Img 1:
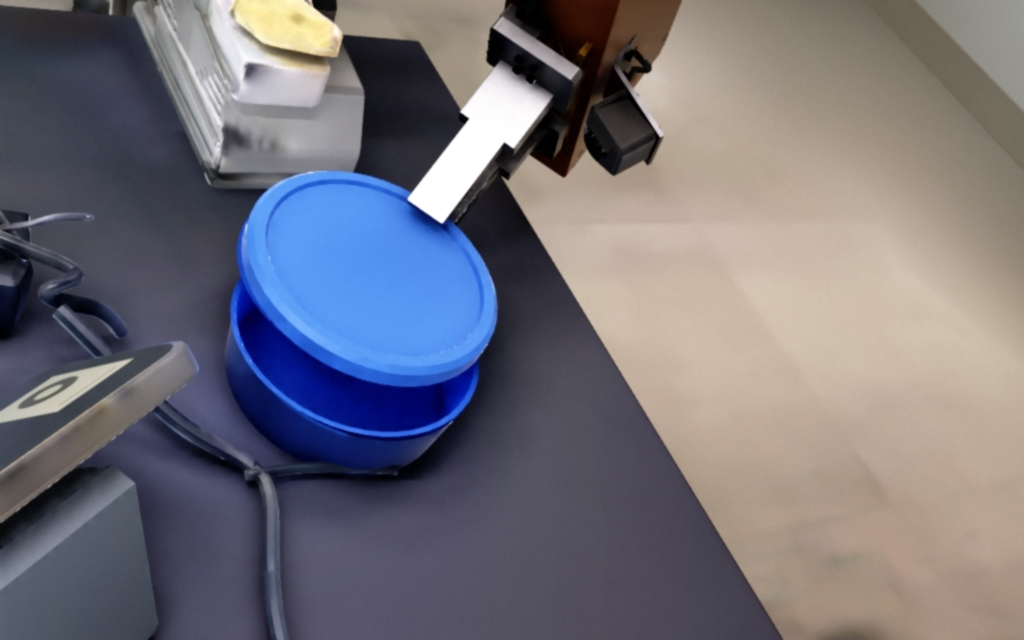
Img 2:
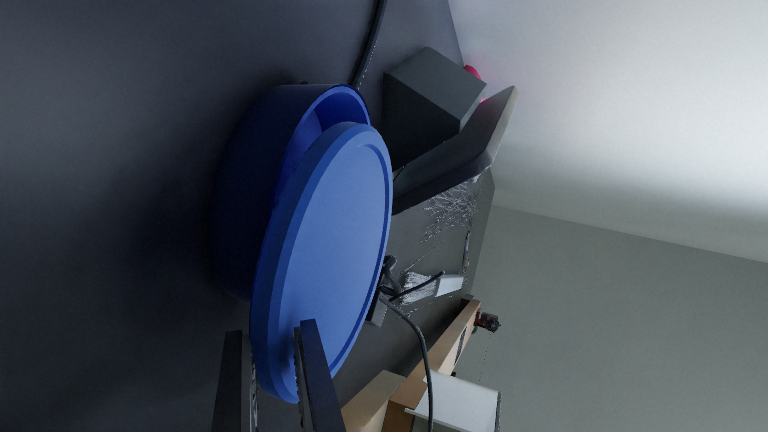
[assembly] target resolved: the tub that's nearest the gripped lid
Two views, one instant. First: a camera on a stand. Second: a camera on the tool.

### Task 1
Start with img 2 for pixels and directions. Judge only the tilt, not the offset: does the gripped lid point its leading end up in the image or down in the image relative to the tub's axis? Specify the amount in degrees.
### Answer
0 degrees
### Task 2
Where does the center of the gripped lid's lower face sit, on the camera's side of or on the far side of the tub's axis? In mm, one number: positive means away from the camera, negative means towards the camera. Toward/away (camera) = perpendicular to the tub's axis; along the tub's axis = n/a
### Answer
-8
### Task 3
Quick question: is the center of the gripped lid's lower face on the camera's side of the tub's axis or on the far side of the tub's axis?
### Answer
Camera's side
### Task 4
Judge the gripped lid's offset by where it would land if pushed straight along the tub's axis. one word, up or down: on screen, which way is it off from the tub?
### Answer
down
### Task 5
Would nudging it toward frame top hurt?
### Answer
No
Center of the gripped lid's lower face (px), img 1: (369, 279)
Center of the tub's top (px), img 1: (358, 333)
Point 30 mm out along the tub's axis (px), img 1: (387, 273)
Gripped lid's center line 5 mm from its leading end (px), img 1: (374, 269)
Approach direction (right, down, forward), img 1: [-0.39, 0.67, 0.63]
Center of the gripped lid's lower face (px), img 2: (326, 257)
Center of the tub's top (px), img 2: (330, 205)
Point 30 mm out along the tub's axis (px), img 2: (403, 222)
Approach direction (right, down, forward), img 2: [-0.94, -0.22, 0.28]
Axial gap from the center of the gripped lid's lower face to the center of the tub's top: 7 mm
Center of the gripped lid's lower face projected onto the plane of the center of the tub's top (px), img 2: (309, 252)
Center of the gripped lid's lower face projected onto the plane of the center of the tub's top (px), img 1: (363, 293)
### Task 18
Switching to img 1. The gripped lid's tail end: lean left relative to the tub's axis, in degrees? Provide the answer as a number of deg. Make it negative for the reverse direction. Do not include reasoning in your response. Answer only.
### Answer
0
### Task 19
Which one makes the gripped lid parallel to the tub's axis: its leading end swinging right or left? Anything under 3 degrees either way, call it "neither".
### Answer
neither
